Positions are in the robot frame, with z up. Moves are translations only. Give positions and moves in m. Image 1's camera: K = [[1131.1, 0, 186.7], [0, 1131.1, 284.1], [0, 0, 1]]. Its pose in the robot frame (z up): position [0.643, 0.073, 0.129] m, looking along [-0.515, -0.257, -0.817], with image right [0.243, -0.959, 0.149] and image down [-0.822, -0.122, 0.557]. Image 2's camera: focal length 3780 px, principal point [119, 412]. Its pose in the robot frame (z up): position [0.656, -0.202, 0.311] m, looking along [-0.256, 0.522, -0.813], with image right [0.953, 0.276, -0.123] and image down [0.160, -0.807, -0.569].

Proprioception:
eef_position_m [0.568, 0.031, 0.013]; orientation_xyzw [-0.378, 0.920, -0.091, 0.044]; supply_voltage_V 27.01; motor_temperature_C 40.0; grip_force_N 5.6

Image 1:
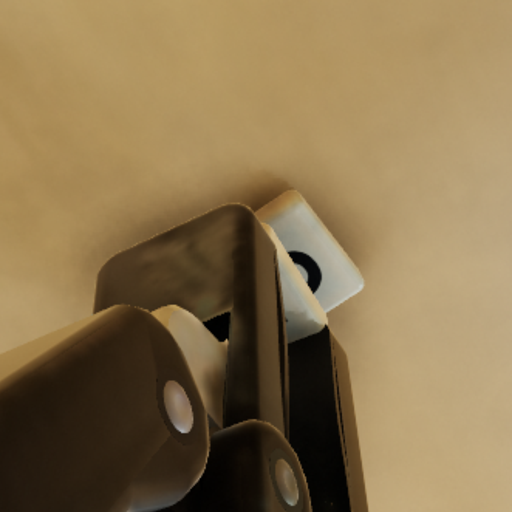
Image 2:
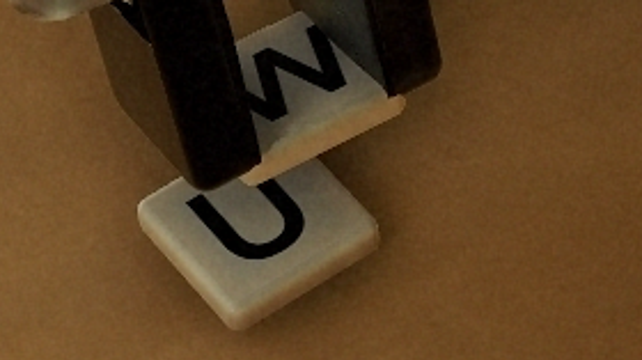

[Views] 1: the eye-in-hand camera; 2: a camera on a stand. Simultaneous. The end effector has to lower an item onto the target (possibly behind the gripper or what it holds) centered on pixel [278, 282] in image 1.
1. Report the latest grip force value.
5.6 N

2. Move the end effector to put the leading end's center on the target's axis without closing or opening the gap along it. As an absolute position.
[0.566, 0.023, 0.013]

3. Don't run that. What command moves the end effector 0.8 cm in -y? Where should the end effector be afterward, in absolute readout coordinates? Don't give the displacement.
[0.568, 0.023, 0.013]
